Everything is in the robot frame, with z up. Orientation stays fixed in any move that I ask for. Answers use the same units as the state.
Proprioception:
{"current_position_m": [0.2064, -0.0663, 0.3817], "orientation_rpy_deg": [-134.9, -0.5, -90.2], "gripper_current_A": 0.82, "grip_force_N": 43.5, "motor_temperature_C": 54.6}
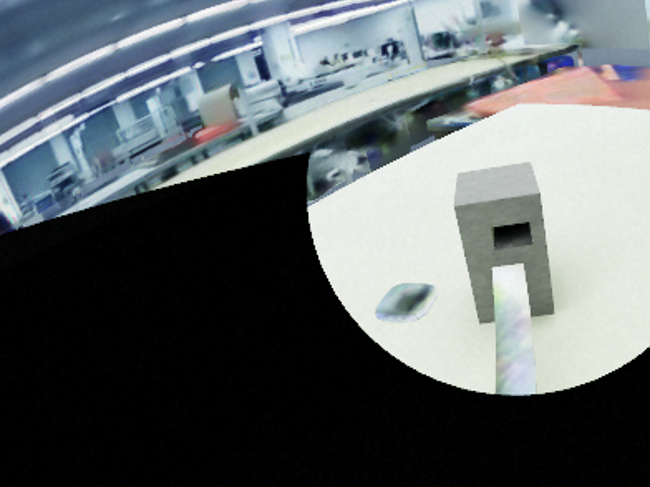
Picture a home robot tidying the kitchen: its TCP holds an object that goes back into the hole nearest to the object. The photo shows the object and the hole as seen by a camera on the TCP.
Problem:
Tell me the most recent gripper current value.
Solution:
0.82 A
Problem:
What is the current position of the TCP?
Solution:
[0.2064, -0.0663, 0.3817]
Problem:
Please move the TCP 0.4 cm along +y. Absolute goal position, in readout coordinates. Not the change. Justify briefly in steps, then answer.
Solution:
Now at [0.2064, -0.0663, 0.3817]
Move by [0.0000, 0.0040, 0.0000]
x: 0.2064 + 0.0000 = 0.2064
y: -0.0663 + 0.0040 = -0.0623
z: 0.3817 + 0.0000 = 0.3817
Answer: [0.2064, -0.0623, 0.3817]
